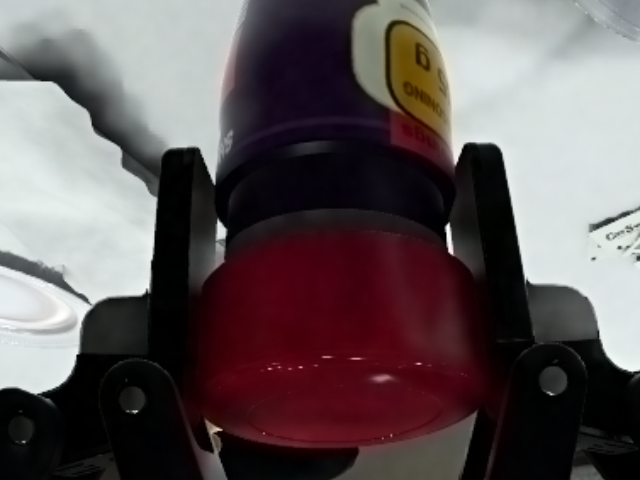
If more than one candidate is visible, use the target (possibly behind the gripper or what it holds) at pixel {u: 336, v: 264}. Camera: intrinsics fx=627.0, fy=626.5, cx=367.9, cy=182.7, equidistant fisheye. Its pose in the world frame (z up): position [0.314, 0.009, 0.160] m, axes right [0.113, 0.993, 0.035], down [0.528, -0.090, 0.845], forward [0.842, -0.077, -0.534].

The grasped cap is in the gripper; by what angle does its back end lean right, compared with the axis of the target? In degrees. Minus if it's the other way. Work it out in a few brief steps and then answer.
Leading end at (338, 306)
20 mm back along its center line: (344, 410)
If it were straight, that would be at (340, 413)
The difference has a component of 3.6 px right
At about 5.91 px/mm, that's 3.6 / 5.91 = 0.6 mm
Its back end leans asin(0.6 / 20) = 2° that way, so its leading end points left
Answer: 2

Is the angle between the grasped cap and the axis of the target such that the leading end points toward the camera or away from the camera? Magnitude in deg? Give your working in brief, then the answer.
If it were straight, the grasped cap would be seen about 69° from end-on
It's seen about 63° from end-on
Its back end leans 69 - 63 = 6° toward the camera, so its leading end points away from the camera
Answer: away, 6°

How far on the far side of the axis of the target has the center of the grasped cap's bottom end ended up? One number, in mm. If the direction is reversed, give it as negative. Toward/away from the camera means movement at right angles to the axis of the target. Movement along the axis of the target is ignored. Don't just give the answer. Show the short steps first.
Leading end at (338, 306), target at (336, 264)
Gap along the axis ≈ 8.2 mm
Pushed straight on, it lands at (337, 266)
Its miss has a component of 1.1 px away from the camera
Scale that way ≈ 2.23 px/mm
Offset = 1.1 / 2.23 = 0.5 mm
Answer: 0.5

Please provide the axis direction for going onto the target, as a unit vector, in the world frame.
[0.00, 0.00, -1.00]

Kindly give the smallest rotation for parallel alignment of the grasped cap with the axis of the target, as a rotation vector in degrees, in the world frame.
[3, 6, 0]
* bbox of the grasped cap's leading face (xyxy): [199, 228, 476, 359]
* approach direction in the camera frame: [-0.04, -0.84, 0.53]
